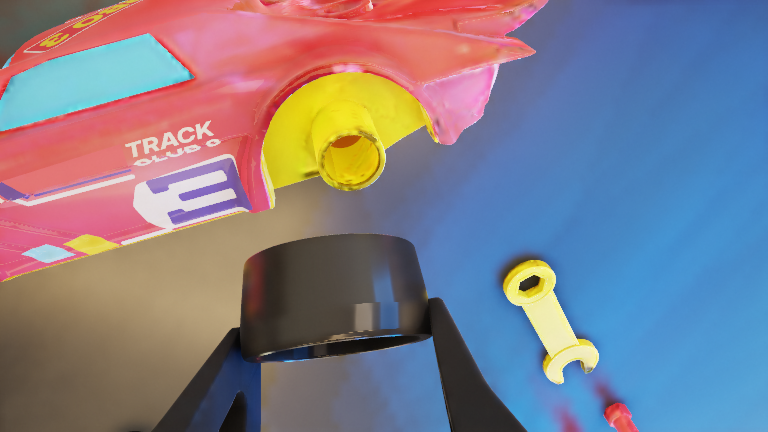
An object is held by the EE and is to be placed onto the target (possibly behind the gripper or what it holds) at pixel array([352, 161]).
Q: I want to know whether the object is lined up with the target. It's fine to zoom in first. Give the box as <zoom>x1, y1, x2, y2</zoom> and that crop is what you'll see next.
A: <zoom>190, 80, 510, 400</zoom>
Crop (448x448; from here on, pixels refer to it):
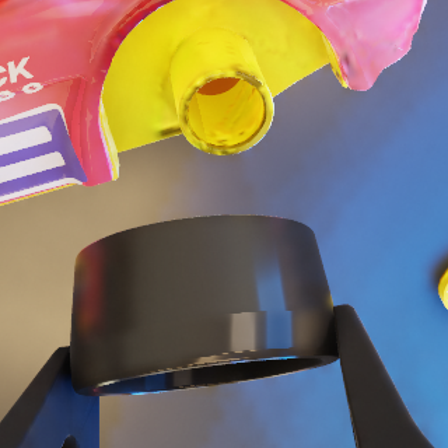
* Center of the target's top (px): [226, 114]
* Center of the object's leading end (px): [197, 251]
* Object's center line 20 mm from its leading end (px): [208, 360]
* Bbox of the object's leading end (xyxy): [75, 213, 315, 279]
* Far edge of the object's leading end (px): [215, 274]
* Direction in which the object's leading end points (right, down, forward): [-0.13, -0.94, 0.32]
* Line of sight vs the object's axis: 75°
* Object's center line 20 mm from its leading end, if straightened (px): [210, 326]
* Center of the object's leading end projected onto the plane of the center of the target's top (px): [185, 177]
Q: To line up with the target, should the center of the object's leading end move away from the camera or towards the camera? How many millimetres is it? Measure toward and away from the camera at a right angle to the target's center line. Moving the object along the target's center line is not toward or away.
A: Towards, 12.9 mm
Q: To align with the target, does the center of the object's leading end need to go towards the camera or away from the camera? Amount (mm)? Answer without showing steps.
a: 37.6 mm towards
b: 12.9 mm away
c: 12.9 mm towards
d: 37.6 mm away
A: c
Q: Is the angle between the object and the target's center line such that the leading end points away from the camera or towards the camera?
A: Towards
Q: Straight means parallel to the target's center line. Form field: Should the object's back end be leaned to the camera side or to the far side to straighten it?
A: The back end should be leaned 37° to the camera side.
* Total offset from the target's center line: 17.3 mm
